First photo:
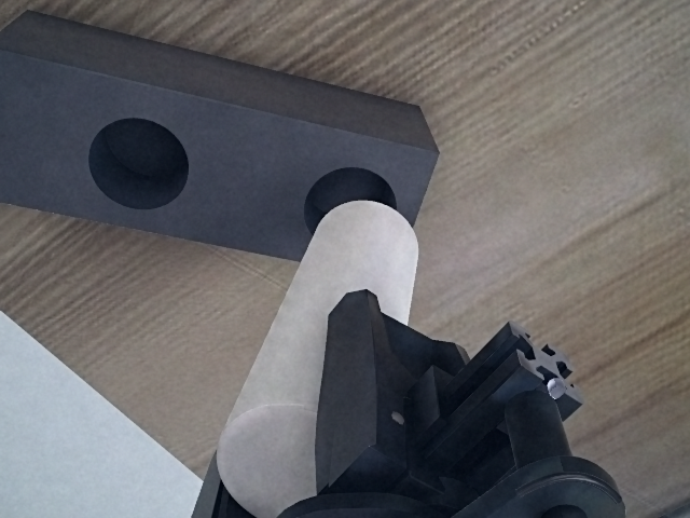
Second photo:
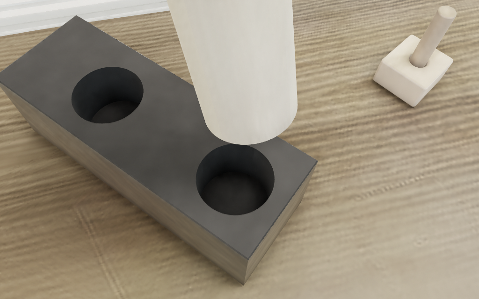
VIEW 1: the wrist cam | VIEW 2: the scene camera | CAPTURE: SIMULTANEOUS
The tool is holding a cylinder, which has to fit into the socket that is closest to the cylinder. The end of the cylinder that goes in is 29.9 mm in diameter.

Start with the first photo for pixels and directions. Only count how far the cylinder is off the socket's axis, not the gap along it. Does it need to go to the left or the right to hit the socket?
left

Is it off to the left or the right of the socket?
right

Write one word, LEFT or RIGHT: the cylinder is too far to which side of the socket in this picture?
RIGHT

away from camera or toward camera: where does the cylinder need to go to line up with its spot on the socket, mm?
away from camera, 6.9 mm

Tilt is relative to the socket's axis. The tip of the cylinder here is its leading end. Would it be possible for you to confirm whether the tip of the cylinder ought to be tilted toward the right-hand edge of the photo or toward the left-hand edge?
It ought to be tilted toward the left-hand edge.

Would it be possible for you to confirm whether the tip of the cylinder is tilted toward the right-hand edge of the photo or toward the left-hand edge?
It is tilted toward the right-hand edge.

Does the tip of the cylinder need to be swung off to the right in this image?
No.

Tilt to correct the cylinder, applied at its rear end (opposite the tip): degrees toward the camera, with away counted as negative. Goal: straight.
-5.6°
